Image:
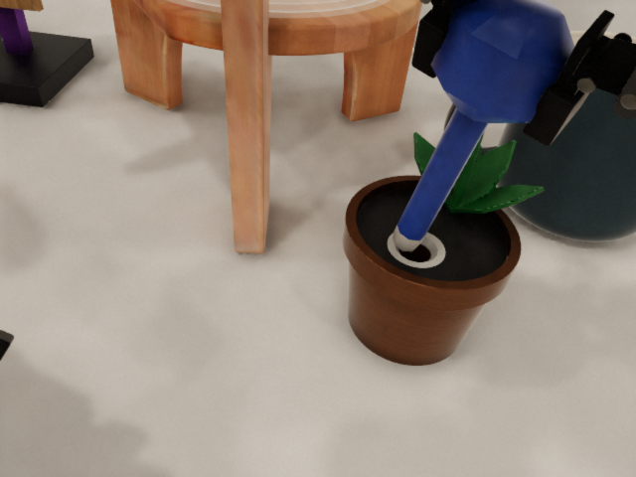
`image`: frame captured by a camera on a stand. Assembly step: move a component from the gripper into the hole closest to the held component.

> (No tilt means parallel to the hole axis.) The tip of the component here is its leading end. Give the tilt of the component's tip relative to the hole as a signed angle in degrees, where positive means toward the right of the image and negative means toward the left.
-10°

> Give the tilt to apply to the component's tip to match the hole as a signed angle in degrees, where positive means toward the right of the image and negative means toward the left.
+10°
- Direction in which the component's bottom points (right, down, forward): [-0.25, 0.68, 0.69]

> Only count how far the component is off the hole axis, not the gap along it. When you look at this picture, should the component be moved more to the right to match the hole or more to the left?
right

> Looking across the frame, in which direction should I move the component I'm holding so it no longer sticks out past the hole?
To the right.
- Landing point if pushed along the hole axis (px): (402, 249)

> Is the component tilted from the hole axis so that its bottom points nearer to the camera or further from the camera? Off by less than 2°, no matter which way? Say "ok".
ok
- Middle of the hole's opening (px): (416, 247)
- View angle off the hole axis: 50°
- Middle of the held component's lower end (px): (404, 243)
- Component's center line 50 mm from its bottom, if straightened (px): (435, 122)

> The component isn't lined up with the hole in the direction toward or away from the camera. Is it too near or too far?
Too near

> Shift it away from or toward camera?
Away
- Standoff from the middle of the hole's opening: 3.0 mm
